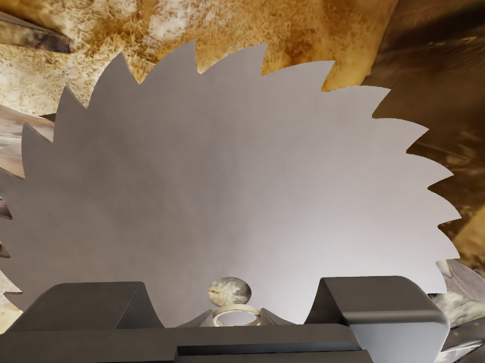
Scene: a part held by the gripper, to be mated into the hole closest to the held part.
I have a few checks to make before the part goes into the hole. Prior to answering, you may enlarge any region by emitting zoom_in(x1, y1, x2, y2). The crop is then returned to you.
zoom_in(190, 243, 310, 363)
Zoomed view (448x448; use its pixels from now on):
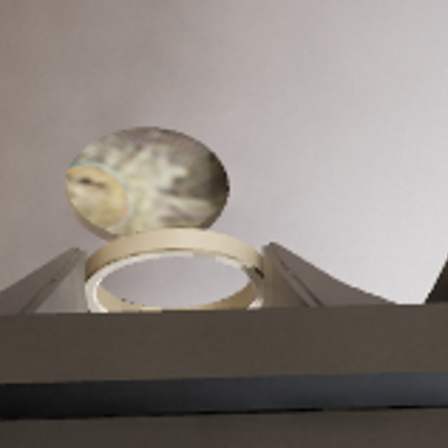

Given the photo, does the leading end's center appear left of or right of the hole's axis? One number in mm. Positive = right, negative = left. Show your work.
Leading end at (174, 273), hole at (147, 190)
Gap along the axis ≈ 19.1 mm
Pushed straight in, it lands at (174, 179)
Its miss has a component of 27.6 px right
Scale that way ≈ 5.42 px/mm
Offset = 27.6 / 5.42 = 5.1 mm
Final answer: +5.1

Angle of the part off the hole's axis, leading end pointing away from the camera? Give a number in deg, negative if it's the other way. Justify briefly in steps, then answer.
If it were straight, the part would be seen about 52° from end-on
It's seen about 66° from end-on
Its rear end leans 66 - 52 = 14° away from the camera, so its leading end points toward the camera
Final answer: -14

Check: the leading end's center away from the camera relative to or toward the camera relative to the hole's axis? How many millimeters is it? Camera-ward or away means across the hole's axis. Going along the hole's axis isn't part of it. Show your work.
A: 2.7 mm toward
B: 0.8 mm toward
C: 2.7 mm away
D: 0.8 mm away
Leading end at (174, 273), hole at (147, 190)
Gap along the axis ≈ 19.1 mm
Pushed straight in, it lands at (174, 179)
Its miss has a component of 10.7 px toward the camera
Scale that way ≈ 4.0 px/mm
Offset = 10.7 / 4.0 = 2.7 mm
Final answer: A

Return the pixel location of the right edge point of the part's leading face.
(266, 272)
